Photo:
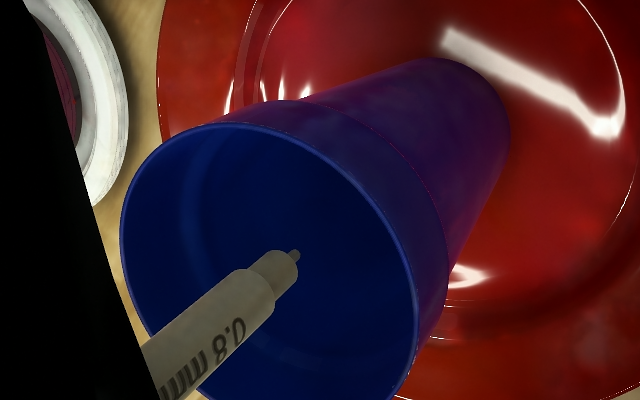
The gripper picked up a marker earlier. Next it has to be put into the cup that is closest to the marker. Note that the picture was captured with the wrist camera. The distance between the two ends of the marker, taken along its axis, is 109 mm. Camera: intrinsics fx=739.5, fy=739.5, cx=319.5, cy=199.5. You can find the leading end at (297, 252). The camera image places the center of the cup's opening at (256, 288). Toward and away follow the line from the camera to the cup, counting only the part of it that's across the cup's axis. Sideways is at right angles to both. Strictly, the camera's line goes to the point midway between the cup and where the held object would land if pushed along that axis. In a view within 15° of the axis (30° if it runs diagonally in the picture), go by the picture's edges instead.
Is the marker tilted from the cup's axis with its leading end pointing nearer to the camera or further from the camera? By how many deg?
0°
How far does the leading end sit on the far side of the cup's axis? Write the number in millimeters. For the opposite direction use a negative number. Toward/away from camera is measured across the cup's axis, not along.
-27.8
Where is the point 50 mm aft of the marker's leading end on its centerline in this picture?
(159, 376)
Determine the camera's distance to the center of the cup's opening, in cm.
19.3 cm
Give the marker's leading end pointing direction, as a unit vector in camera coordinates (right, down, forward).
[0.43, -0.35, 0.83]
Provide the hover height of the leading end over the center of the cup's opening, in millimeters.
12.9 mm
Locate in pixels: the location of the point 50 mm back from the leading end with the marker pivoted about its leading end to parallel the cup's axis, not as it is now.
(157, 374)
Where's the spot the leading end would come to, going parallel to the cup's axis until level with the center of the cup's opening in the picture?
(322, 230)
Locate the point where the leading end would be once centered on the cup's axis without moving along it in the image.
(229, 311)
